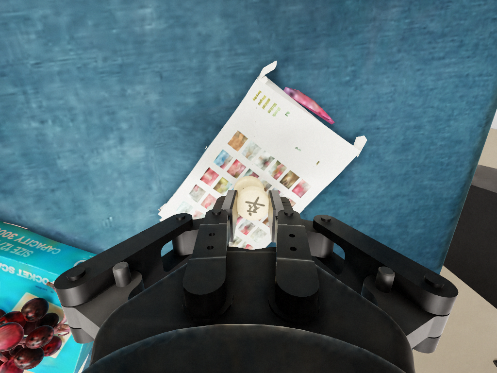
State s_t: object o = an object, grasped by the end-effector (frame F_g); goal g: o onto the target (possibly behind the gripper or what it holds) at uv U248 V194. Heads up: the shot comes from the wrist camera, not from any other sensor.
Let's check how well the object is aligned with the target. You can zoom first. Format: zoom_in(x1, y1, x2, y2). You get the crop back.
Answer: zoom_in(210, 150, 310, 250)
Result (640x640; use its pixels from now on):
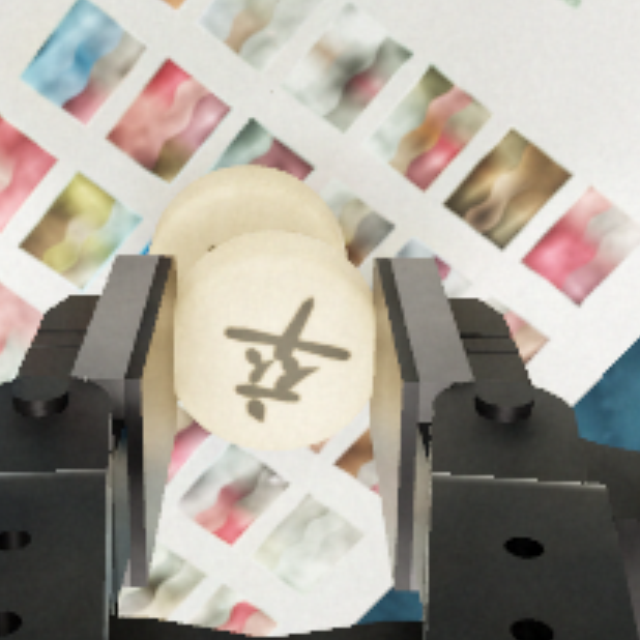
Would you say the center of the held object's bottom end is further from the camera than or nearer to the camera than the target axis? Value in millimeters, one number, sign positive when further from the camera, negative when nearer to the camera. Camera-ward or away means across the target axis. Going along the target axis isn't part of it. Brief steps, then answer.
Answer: Leading end at (274, 324), target at (246, 281)
Gap along the axis ≈ 4.6 mm
Pushed straight on, it lands at (274, 310)
Its miss has a component of 27.3 px further from the camera
Scale that way ≈ 7.42 px/mm
Offset = 27.3 / 7.42 = 3.7 mm
Answer: 3.7
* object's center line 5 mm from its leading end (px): (273, 341)
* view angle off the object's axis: 24 deg
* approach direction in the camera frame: [0.03, -0.33, 0.94]
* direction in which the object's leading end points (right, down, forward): [0.03, -0.34, 0.94]
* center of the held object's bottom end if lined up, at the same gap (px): (245, 295)
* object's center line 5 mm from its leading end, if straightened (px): (273, 341)
